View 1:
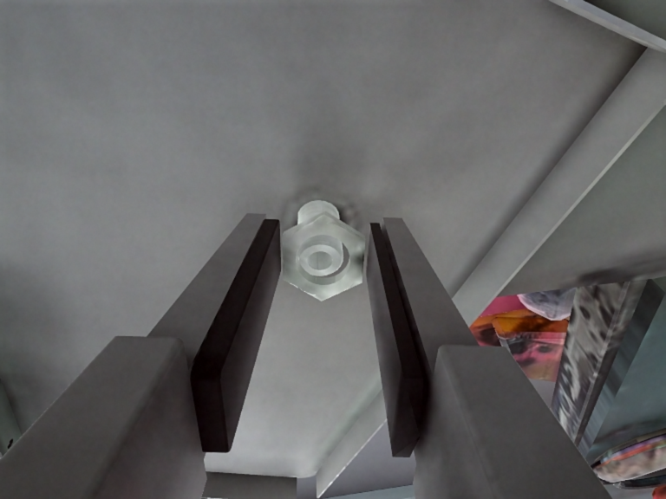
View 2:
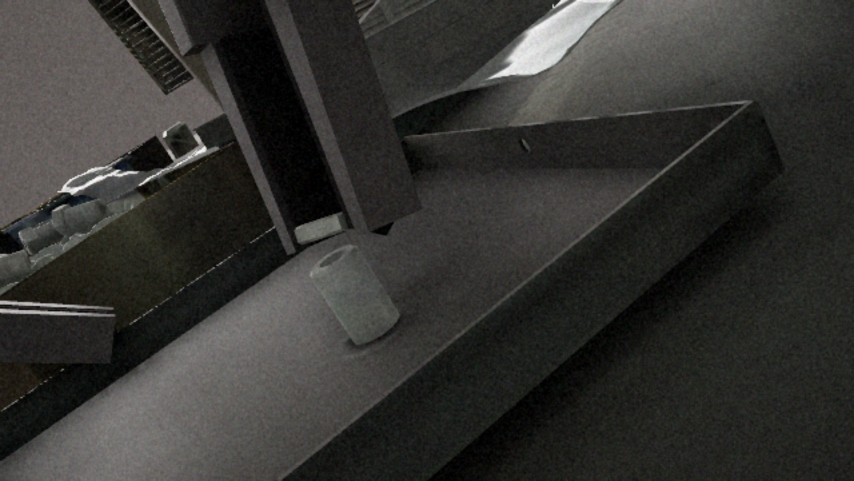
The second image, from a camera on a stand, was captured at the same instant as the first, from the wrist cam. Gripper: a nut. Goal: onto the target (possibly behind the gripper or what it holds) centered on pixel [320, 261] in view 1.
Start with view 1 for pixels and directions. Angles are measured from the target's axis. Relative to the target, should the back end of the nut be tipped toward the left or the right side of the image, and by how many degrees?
Toward the right side, 4 degrees
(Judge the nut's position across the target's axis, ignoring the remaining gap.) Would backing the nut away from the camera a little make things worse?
No
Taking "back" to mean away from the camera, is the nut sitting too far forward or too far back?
too far forward
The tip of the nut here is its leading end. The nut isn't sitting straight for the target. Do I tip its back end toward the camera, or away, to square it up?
Away
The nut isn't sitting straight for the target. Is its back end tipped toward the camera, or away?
Toward
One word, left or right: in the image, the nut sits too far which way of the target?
right
